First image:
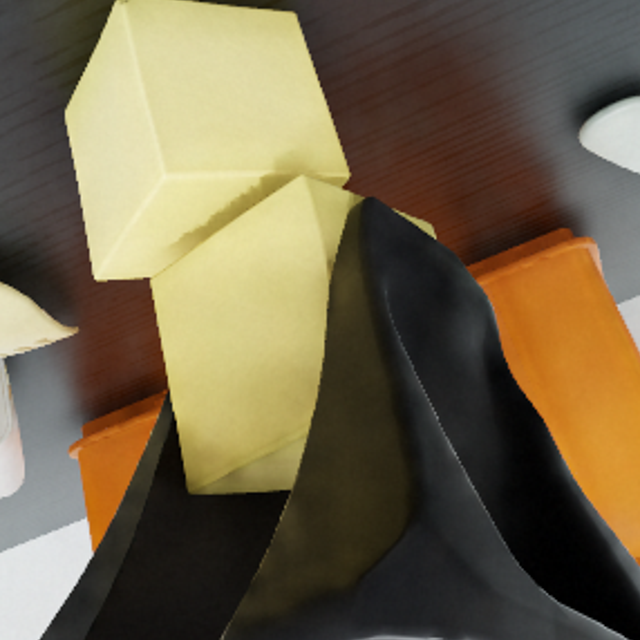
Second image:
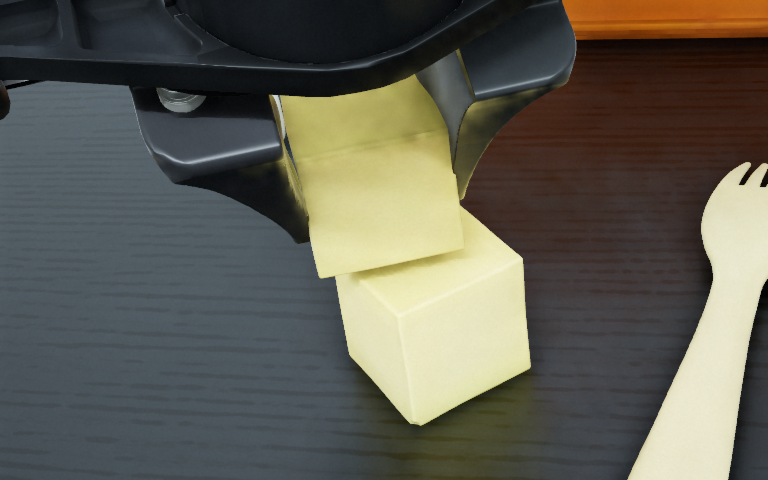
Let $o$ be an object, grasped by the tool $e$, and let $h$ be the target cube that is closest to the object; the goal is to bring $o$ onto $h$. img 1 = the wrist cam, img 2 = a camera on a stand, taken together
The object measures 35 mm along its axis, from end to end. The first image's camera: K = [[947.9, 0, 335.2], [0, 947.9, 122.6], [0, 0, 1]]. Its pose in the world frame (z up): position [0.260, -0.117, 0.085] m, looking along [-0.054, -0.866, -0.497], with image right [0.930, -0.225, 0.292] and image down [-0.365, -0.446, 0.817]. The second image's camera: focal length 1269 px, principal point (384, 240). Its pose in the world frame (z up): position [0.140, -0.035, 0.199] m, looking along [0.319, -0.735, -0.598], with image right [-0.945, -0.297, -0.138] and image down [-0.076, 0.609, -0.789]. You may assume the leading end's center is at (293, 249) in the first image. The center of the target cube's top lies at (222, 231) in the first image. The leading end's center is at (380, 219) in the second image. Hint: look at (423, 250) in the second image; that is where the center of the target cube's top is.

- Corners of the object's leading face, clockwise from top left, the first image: (148, 277), (300, 169), (432, 222), (288, 310)
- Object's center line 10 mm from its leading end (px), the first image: (307, 304)
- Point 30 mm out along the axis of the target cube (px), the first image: (268, 405)
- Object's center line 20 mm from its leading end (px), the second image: (369, 153)
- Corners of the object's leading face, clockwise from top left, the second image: (301, 191), (436, 163), (466, 250), (319, 281)
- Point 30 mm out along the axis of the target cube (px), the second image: (407, 144)
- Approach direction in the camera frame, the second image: [0.14, 0.79, 0.60]
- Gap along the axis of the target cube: 6.8 mm
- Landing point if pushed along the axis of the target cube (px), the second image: (384, 242)
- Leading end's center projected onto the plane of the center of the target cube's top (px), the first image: (283, 213)
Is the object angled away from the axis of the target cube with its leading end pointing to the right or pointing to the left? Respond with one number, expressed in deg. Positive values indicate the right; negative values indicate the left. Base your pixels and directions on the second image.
-0.4
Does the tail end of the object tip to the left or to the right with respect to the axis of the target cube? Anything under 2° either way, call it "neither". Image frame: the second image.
neither
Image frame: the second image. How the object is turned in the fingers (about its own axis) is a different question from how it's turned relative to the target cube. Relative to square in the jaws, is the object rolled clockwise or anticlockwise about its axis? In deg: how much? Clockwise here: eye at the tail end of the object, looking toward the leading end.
2.5° clockwise
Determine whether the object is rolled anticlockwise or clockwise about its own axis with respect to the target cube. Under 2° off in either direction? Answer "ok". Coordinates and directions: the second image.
Clockwise
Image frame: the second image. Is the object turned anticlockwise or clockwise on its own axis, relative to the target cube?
Clockwise
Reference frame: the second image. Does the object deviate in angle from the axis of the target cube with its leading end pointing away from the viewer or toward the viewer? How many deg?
4.6° away
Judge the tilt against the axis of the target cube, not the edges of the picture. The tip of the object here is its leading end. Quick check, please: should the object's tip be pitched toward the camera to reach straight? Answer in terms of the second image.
Yes
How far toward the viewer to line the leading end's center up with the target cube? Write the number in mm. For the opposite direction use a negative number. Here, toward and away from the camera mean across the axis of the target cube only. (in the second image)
5.7
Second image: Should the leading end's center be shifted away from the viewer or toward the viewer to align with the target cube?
Toward
